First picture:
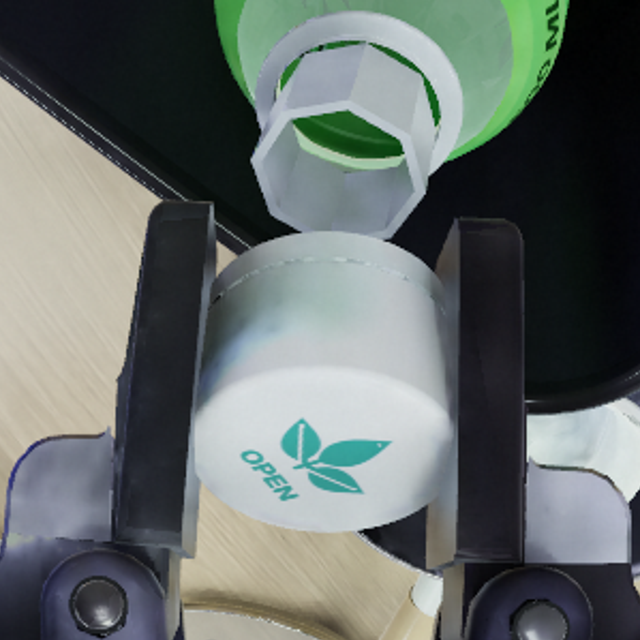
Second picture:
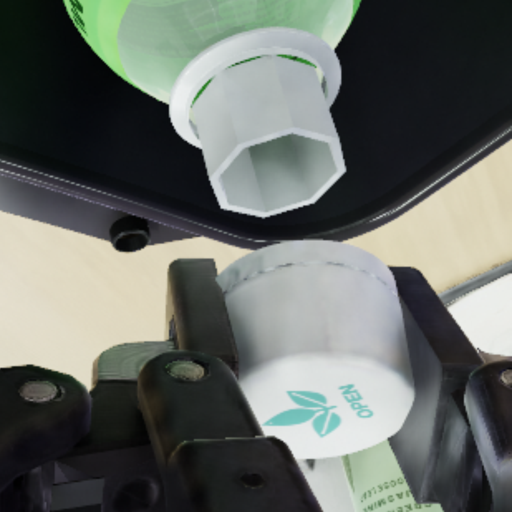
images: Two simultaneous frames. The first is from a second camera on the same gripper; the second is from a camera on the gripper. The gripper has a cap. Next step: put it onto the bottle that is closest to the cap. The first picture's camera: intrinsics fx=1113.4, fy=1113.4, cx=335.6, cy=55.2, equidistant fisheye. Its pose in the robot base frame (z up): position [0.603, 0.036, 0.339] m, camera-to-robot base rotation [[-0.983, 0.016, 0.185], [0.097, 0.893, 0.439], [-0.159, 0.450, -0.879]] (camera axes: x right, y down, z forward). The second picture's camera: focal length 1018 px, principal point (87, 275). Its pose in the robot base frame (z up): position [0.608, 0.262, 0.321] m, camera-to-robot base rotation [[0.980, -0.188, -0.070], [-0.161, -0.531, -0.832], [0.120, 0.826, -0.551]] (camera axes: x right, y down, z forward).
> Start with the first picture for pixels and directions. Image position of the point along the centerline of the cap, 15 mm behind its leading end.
(324, 419)

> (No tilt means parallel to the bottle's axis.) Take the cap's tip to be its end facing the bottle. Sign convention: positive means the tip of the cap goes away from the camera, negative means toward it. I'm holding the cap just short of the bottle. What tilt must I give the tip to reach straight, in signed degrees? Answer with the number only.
4

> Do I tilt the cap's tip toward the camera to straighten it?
No.

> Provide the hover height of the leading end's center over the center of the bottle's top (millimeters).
27 mm

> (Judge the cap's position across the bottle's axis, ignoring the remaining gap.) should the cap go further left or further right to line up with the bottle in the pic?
further left

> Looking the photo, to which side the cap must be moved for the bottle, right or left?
Left

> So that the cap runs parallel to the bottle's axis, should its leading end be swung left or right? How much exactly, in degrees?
Right, 9°

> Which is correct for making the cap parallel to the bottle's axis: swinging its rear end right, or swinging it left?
Left

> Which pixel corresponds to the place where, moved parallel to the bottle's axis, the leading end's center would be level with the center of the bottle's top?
(359, 195)

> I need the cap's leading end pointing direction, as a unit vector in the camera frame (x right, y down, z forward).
[0.01, -0.54, 0.84]

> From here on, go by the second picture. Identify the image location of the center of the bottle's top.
(277, 175)

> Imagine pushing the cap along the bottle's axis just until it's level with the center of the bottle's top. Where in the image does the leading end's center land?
(261, 166)

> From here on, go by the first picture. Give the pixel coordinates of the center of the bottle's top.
(337, 176)

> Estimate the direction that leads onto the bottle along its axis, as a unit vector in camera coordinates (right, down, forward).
[0.16, -0.45, 0.88]

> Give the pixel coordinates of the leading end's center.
(327, 321)

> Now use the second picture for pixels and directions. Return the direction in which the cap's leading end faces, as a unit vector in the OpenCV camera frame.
[0.03, -0.78, 0.62]

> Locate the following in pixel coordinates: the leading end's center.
(298, 299)

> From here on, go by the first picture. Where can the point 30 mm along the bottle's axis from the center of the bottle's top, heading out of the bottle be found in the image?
(297, 316)

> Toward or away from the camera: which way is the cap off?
Away from the camera

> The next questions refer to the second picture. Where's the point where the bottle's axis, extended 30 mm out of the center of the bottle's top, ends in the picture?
(320, 320)

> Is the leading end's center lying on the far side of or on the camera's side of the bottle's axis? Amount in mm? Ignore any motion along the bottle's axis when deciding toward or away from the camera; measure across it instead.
Camera's side, 4 mm

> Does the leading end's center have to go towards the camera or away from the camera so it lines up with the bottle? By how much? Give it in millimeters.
Away, 4 mm
